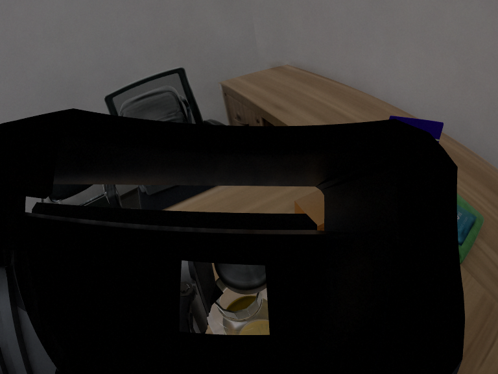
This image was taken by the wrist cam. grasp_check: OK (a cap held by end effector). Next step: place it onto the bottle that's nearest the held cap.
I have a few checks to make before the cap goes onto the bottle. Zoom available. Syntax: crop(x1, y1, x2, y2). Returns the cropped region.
crop(180, 224, 330, 374)
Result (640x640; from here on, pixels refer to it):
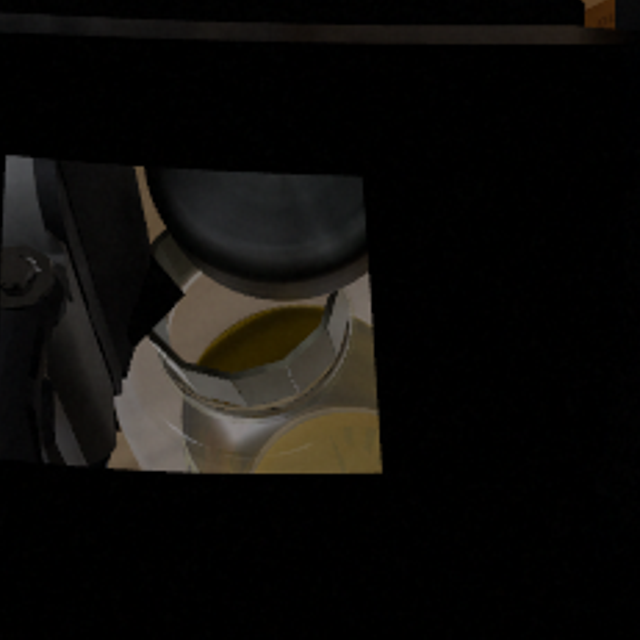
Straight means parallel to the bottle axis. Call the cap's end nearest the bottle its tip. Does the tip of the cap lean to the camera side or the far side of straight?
It leans to the far side, by 13°.
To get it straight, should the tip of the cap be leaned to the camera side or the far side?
Lean it 13° to the camera side.
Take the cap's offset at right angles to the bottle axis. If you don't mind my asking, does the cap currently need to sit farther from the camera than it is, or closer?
closer
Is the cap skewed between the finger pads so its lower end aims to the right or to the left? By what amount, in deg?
Unclear from this view: probably between 53 degrees left and 10 degrees right. I'd look again from closer, or from another side.
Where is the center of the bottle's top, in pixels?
(236, 283)
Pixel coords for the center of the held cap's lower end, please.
(286, 177)
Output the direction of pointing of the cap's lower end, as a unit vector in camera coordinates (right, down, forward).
[0.05, 0.57, 0.82]
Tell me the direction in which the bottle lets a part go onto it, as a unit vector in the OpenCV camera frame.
[0.14, 0.73, 0.67]
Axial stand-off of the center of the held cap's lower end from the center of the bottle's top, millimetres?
17.1 mm
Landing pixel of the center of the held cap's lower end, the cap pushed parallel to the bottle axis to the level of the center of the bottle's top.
(300, 223)
